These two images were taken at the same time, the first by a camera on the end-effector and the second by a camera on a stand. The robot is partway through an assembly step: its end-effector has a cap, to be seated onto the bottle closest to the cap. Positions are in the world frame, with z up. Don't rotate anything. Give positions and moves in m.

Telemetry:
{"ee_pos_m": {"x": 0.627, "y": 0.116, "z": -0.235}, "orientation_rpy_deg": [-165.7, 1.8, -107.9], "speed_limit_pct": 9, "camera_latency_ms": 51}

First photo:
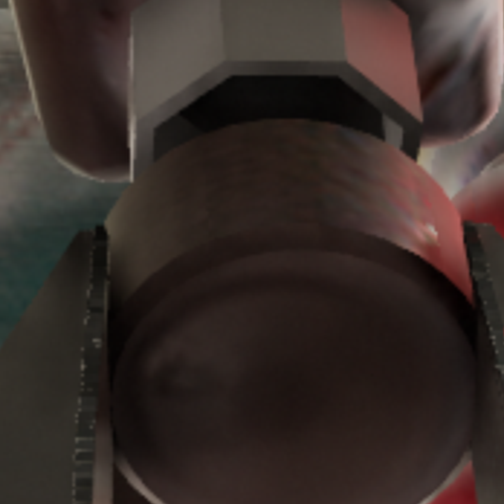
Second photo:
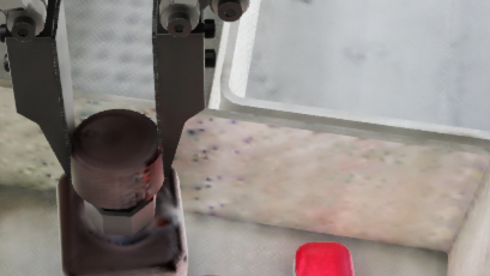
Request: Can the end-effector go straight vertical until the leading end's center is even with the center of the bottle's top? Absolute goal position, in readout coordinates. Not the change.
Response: {"x": 0.627, "y": 0.116, "z": -0.244}
